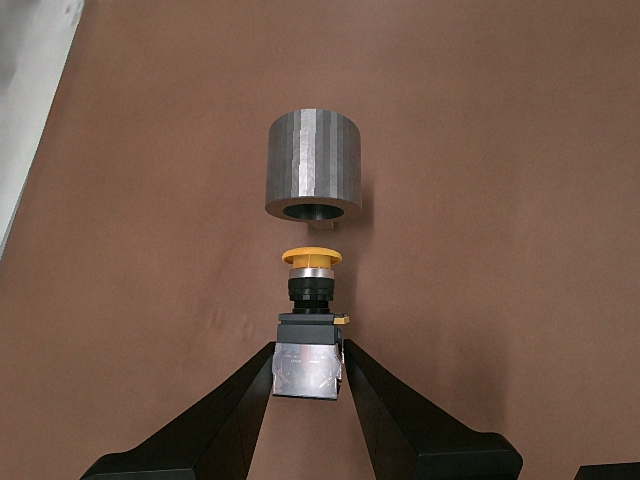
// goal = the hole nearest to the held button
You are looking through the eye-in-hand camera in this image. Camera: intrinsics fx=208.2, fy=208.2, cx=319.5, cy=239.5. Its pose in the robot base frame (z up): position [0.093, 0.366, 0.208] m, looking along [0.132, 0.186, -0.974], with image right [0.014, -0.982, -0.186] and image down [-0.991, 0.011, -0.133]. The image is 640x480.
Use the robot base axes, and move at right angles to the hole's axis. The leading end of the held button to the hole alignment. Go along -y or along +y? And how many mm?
-y, 0.4 mm

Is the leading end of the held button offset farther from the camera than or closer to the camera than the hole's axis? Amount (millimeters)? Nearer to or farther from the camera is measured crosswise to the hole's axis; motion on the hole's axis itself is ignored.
Hard to tell from this view: probably between 6.0 mm closer and 6.0 mm farther. I'd look again from closer, or from another side.

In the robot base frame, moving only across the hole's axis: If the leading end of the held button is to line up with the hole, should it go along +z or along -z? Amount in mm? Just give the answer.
+z, 0.1 mm
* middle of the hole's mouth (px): (313, 212)
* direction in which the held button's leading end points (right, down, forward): [0.00, -0.95, 0.31]

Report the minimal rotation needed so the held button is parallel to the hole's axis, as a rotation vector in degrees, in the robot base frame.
[0, -10, -3]

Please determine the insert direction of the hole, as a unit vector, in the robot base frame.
[1.00, 0.00, 0.00]
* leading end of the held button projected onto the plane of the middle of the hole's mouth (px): (312, 213)
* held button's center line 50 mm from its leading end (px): (311, 333)
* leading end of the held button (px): (312, 251)

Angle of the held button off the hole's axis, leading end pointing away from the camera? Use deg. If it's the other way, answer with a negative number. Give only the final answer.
10
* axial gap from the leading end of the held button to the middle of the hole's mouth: 26.8 mm
